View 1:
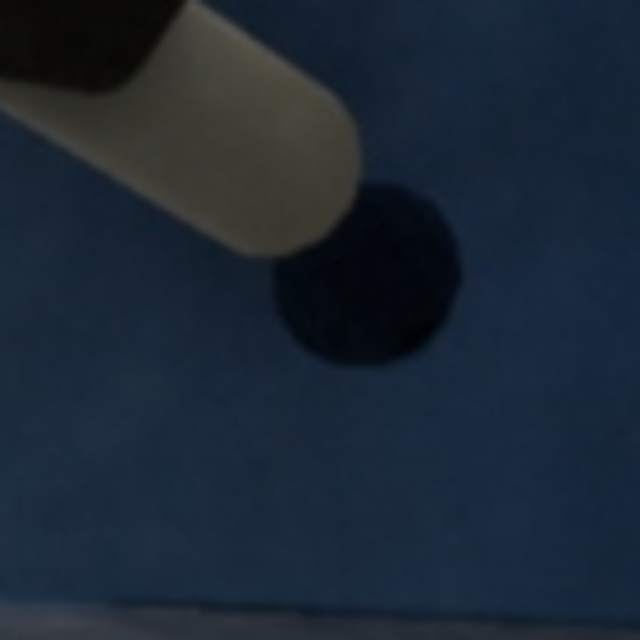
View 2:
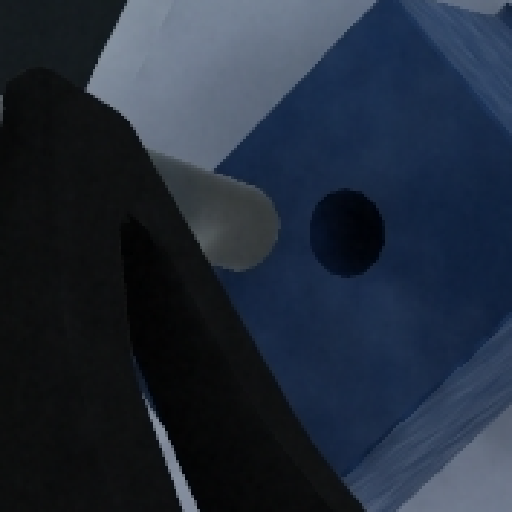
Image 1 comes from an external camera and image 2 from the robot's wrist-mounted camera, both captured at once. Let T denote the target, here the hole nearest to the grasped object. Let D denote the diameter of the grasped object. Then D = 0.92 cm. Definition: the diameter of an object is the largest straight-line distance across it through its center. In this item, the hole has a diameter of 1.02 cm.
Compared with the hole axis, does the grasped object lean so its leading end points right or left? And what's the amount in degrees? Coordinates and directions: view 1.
7° right
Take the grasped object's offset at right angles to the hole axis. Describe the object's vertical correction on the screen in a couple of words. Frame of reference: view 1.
Move it up
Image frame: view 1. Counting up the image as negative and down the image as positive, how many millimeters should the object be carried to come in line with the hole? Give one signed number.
-1 mm
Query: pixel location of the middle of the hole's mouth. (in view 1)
(366, 274)
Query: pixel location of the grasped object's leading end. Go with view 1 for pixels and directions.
(281, 171)
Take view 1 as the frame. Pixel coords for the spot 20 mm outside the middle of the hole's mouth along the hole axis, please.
(273, 151)
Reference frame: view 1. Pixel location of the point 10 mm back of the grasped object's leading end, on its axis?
(205, 122)
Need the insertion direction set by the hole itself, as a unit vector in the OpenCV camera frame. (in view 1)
[0.20, 0.33, 0.92]
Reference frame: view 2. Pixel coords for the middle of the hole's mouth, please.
(346, 232)
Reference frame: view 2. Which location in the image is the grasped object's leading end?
(244, 228)
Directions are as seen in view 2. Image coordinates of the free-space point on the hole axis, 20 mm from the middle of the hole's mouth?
(260, 233)
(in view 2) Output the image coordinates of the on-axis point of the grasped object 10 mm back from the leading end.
(198, 214)
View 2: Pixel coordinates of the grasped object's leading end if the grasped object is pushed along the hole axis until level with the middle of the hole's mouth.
(335, 228)
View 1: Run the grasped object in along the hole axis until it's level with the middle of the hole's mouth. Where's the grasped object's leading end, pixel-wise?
(378, 298)
